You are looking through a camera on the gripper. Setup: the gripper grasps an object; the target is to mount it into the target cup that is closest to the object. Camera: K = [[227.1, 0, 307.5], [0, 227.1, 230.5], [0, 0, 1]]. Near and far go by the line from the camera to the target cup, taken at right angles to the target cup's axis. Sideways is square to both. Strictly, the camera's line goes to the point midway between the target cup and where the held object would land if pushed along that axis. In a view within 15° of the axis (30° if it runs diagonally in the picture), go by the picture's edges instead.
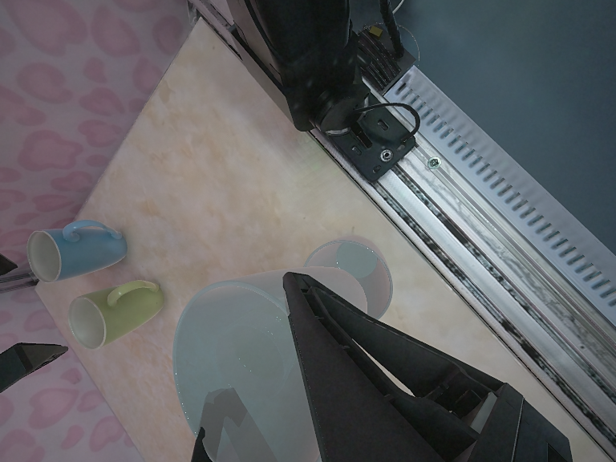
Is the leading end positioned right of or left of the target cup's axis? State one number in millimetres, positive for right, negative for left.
-3.1

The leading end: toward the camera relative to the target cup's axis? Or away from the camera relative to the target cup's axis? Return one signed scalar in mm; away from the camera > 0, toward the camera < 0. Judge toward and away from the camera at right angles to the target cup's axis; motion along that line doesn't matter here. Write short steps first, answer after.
Leading end at [332, 301], target cup at [344, 285]
Gap along the axis ≈ 10.9 mm
Pushed straight in, it lands at [335, 296]
Its miss has a component of 13.6 px away from the camera
Scale that way ≈ 1.06 px/mm
Offset = 13.6 / 1.06 = 12.8 mm
Final answer: +12.8

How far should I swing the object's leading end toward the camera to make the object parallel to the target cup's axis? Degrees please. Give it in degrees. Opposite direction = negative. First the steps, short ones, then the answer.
Leading end at [332, 301]
50 mm back along its center line: [306, 323]
If it were straight, that would be at [317, 333]
The difference has a component of 2.4 px toward the camera
At about 1.4 px/mm, that's 2.4 / 1.4 = 1.7 mm
Its back end leans asin(1.7 / 50) = 2° that way, so its leading end points away from the camera
Final answer: +2

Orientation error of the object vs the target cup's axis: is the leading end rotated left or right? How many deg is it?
right, 10 deg

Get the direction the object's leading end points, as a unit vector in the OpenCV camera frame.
[0.43, 0.00, 0.90]

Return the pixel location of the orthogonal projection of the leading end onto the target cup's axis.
[342, 290]
